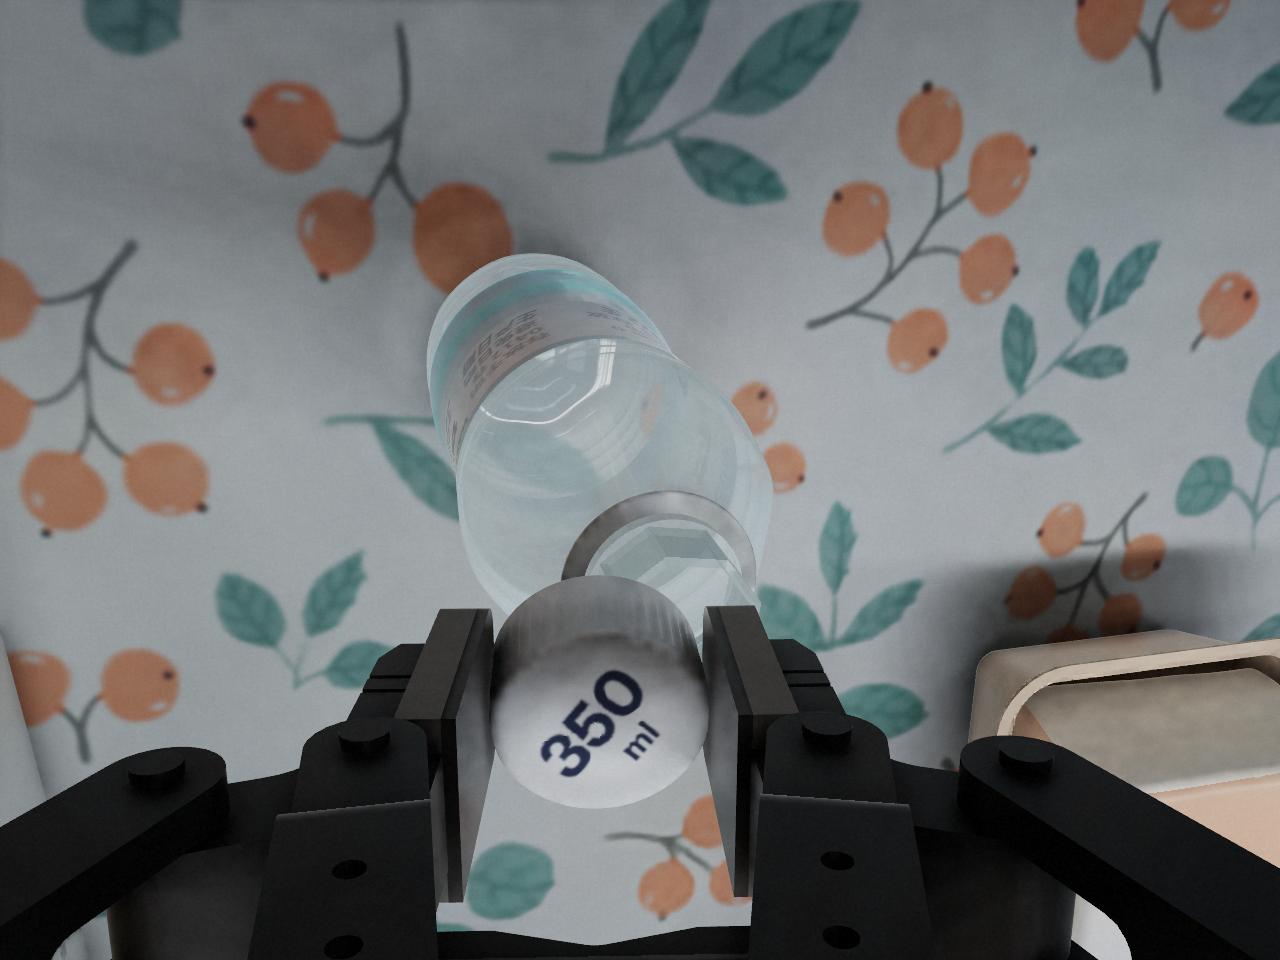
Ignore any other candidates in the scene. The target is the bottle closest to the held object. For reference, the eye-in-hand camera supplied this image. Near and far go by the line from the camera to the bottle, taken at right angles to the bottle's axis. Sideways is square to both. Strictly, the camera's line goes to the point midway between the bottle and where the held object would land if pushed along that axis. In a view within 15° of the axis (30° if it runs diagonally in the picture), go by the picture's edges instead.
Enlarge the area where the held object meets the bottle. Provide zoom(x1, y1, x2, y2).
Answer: zoom(150, 320, 790, 960)
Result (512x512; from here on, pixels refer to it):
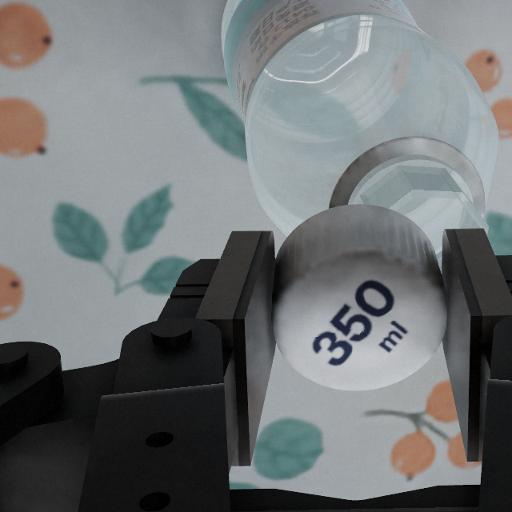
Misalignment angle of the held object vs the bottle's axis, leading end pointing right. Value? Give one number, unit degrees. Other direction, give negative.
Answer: +8
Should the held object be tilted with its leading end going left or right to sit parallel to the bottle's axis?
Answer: left
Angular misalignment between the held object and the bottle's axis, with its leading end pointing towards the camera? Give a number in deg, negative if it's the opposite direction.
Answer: +1
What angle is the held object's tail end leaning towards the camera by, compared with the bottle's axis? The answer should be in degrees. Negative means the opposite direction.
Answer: -1
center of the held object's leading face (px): [356, 274]
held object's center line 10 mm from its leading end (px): [359, 308]
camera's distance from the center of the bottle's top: 17.0 cm
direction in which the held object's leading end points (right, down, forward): [-0.10, -0.43, 0.90]
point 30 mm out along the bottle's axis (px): [476, 337]
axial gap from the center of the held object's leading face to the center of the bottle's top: 4.0 mm
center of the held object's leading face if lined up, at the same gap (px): [432, 257]
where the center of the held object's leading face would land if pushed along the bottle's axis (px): [351, 263]
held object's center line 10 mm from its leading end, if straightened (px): [367, 304]
